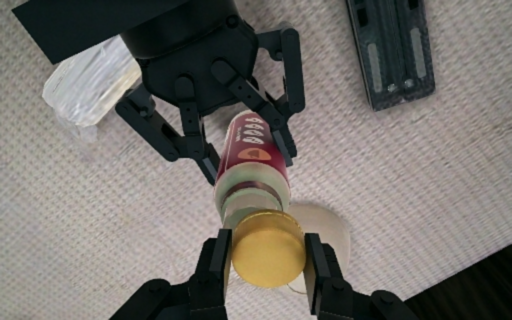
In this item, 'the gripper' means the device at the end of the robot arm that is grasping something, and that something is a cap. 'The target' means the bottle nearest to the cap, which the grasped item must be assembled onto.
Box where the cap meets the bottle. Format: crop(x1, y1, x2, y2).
crop(190, 170, 340, 320)
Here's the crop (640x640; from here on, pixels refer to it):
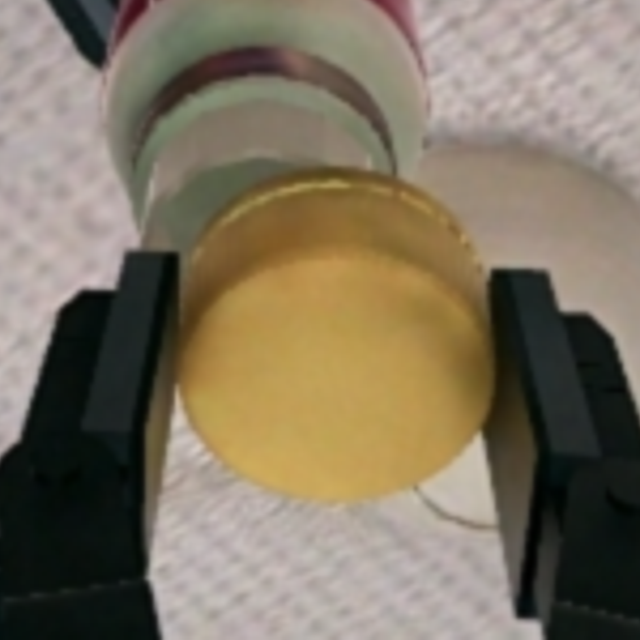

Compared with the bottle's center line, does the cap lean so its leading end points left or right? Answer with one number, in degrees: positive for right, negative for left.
+1

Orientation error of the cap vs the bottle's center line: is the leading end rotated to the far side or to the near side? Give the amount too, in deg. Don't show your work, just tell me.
0°

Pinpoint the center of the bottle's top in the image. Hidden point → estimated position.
(262, 255)

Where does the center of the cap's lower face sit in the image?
(334, 293)

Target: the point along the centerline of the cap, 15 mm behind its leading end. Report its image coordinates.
(335, 370)

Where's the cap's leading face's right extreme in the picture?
(486, 294)

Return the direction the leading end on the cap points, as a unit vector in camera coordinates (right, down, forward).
[0.03, -0.42, 0.91]

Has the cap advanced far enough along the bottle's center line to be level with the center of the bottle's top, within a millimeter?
No

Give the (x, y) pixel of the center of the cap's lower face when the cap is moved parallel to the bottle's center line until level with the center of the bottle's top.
(332, 254)

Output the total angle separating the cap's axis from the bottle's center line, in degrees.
1°
